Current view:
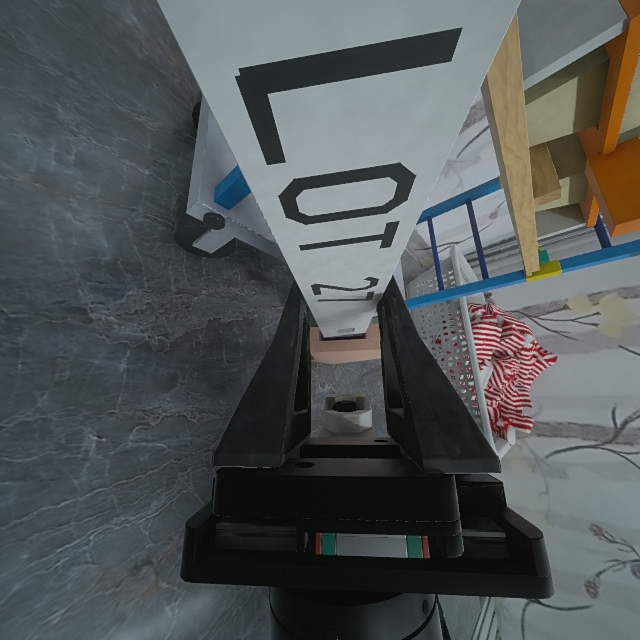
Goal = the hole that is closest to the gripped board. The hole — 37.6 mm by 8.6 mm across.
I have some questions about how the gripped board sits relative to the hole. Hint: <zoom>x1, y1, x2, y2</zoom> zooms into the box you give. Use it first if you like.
<zoom>290, 240, 400, 350</zoom>
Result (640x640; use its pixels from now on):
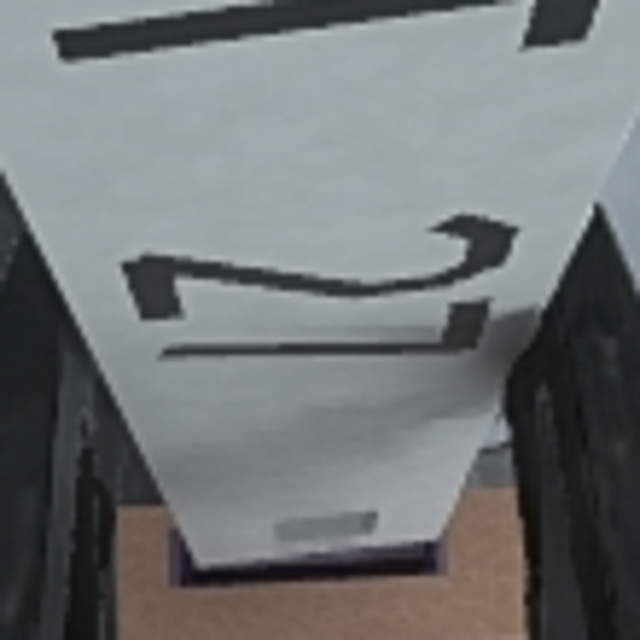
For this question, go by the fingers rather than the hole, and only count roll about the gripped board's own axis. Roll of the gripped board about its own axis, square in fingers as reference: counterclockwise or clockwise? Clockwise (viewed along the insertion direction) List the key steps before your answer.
Across its leading end, its midline runs from (195, 549) to (436, 521)
Square in the fingers, that would run from (195, 539) to (437, 531)
So it's rolled about 5° counterclockwise
So: Counterclockwise
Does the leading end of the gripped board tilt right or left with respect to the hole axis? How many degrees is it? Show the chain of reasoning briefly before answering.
Leading end at (315, 535)
50 mm back along its center line: (315, 459)
If it were straight, that would be at (305, 424)
The difference has a component of 8.9 px right
At about 9.14 px/mm, that's 8.9 / 9.14 = 1.0 mm
Its tail end leans asin(1.0 / 50) = 1° that way, so its leading end points left
So: 1° left
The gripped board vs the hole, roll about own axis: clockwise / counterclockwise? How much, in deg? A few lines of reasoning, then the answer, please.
Across its leading end, its midline runs from (195, 549) to (436, 521)
Matched to the hole, that would run from (195, 541) to (437, 529)
So it's rolled about 4° counterclockwise
So: 4° counterclockwise
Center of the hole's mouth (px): (305, 552)
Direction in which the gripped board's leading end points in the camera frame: [0.09, 0.21, 0.97]
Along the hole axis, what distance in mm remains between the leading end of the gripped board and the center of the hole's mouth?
Unclear from nearly end-on: probably 0 to 23 mm. A side view would settle it.
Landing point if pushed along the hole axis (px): (316, 552)
